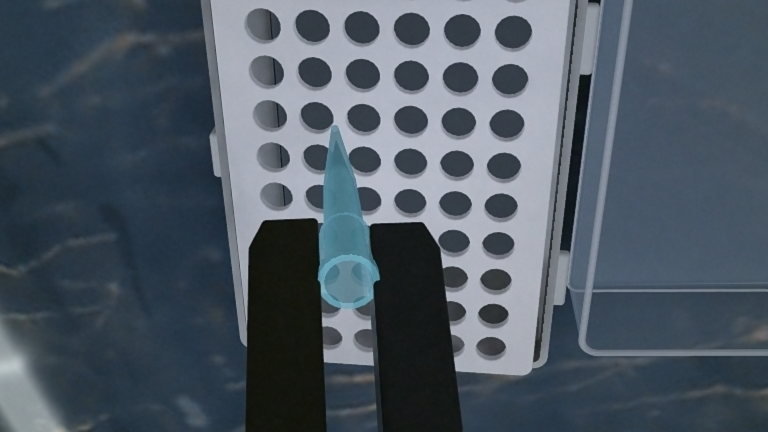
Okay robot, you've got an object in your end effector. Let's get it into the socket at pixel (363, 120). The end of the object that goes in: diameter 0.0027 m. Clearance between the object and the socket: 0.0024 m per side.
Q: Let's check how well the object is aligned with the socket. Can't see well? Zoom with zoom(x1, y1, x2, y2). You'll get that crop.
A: zoom(260, 80, 410, 230)
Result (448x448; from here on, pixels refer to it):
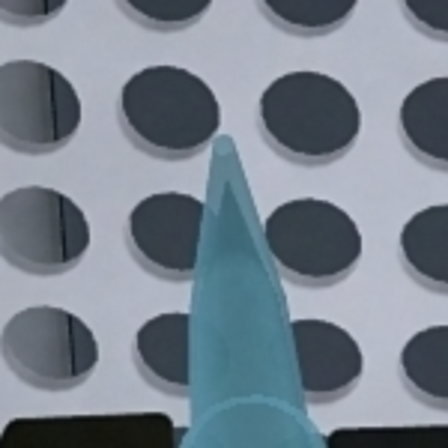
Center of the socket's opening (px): (308, 120)
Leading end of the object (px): (223, 144)
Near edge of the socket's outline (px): (323, 74)
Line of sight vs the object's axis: 19°
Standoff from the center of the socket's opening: 0.38 cm
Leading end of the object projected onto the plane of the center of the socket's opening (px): (231, 122)
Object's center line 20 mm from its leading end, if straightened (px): (177, 274)

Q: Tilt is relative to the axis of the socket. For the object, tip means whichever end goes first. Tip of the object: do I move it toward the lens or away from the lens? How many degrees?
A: Toward the lens, 10°

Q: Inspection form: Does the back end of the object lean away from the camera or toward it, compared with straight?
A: The back end leans 10° toward the camera.

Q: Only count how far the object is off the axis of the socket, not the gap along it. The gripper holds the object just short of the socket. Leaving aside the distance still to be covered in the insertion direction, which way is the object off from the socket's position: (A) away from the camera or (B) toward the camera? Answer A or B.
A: A

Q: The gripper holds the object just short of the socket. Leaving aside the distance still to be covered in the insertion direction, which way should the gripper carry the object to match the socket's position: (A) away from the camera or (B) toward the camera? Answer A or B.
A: B

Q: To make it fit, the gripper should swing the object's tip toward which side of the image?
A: Right
